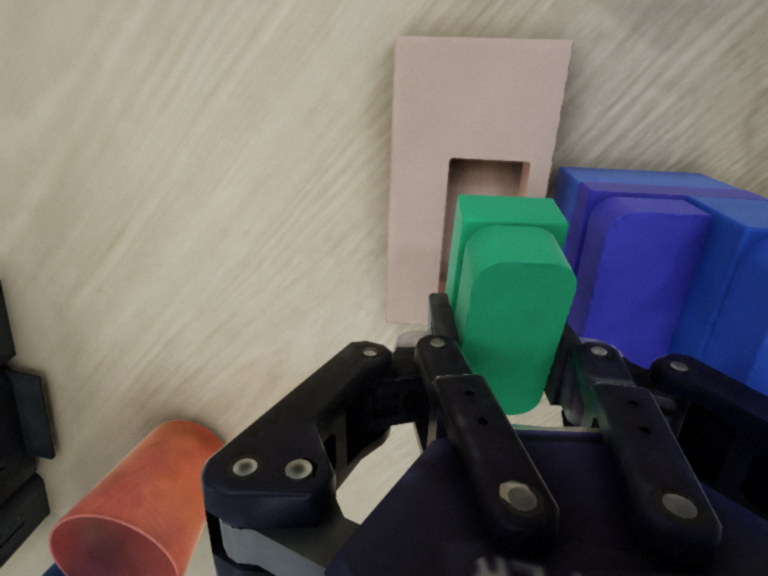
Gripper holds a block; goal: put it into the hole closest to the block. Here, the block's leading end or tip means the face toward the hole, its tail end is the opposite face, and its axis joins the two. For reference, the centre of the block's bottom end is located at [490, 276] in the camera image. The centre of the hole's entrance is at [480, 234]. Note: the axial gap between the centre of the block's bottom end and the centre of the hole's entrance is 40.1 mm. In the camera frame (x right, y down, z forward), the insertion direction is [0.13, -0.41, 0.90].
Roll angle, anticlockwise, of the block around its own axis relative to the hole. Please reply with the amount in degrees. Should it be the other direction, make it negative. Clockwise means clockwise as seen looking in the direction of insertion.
-1

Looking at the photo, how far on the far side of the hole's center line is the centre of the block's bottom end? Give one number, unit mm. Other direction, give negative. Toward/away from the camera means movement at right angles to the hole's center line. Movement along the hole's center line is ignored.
3

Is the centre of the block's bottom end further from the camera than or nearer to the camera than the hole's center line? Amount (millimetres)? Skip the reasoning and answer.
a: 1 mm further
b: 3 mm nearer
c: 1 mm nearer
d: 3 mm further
d

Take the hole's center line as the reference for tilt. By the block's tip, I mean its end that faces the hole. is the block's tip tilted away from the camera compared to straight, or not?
no

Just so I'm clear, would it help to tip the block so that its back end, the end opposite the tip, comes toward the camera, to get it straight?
Yes

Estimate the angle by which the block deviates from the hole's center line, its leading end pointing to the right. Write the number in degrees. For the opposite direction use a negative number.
-2

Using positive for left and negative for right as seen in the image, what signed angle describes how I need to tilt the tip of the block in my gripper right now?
-2°

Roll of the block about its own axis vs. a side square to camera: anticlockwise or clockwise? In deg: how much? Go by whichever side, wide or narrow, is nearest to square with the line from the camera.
clockwise, 21°
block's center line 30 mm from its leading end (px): [504, 328]
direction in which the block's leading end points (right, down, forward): [0.05, -0.57, 0.82]
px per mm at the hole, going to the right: 2.3
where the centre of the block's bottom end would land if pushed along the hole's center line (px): [483, 240]
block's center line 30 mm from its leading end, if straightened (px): [498, 314]
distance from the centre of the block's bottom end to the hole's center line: 3 mm
